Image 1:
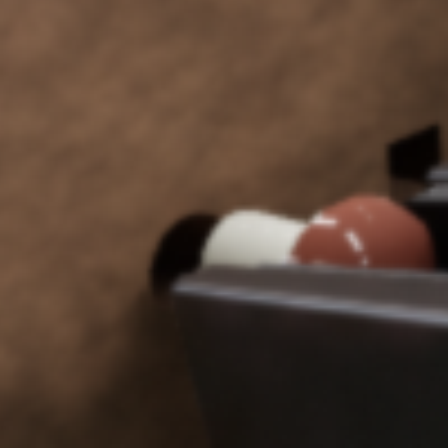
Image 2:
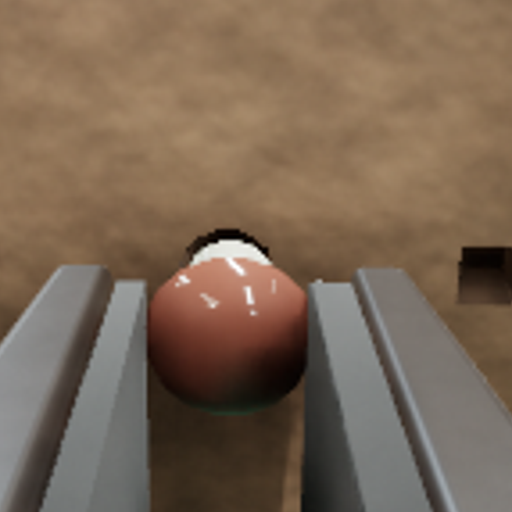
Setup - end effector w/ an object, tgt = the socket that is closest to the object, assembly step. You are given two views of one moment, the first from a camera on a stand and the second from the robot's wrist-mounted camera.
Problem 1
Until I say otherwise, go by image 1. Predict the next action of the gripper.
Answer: Move the object 0.14 cm toward the bottom of the picture and 0.06 cm away from the viewer. Then slide it straight in.
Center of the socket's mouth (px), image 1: x=192, y=264
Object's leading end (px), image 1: x=238, y=257
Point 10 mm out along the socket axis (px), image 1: x=303, y=299
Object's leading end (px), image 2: x=230, y=279
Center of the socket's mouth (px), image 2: x=226, y=273
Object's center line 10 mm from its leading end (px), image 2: x=230, y=342
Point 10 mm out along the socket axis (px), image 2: x=225, y=331
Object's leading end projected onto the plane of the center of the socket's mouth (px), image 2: x=230, y=256
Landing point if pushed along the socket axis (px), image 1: x=193, y=243
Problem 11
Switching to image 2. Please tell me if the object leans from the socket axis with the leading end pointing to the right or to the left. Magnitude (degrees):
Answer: 0°
